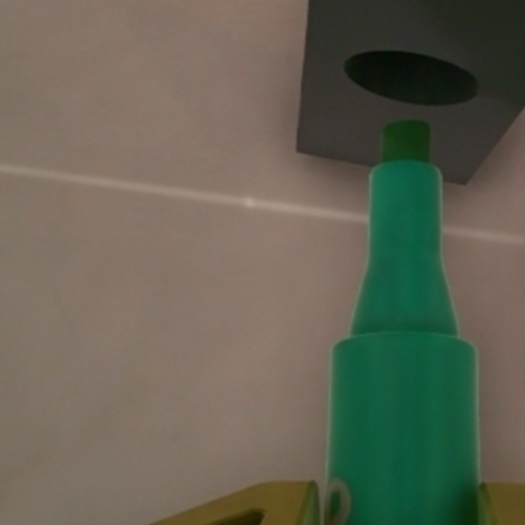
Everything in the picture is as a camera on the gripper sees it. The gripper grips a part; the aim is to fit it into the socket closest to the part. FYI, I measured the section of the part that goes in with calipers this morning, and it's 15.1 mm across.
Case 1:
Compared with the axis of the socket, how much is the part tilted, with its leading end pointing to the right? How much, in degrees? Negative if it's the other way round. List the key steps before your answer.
Leading end at (406, 120)
30 mm back along its center line: (404, 386)
If it were straight, that would be at (360, 387)
The difference has a component of 42.9 px to the right
At about 9.71 px/mm, that's 42.9 / 9.71 = 4.4 mm
Its back end leans asin(4.4 / 30) = 8° that way, so its leading end points to the left
So: -8
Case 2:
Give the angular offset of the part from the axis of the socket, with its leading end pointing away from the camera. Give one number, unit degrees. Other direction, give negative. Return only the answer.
7
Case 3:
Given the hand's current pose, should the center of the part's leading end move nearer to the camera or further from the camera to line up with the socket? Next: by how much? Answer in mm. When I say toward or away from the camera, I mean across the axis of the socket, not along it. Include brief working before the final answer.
Leading end at (406, 120), socket at (411, 79)
Gap along the axis ≈ 6.4 mm
Pushed straight in, it lands at (415, 69)
Its miss has a component of 10.6 px nearer to the camera
Scale that way ≈ 3.16 px/mm
Offset = 10.6 / 3.16 = 3.4 mm
So: 3.4 mm further
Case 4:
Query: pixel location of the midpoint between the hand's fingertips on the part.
(402, 509)
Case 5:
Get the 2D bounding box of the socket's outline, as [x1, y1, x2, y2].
[343, 50, 479, 105]
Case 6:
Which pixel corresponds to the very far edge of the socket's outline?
(407, 103)
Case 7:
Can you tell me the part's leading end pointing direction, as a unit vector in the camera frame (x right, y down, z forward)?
[0.01, -0.90, 0.43]
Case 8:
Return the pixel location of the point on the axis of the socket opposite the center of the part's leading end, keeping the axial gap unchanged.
(402, 129)
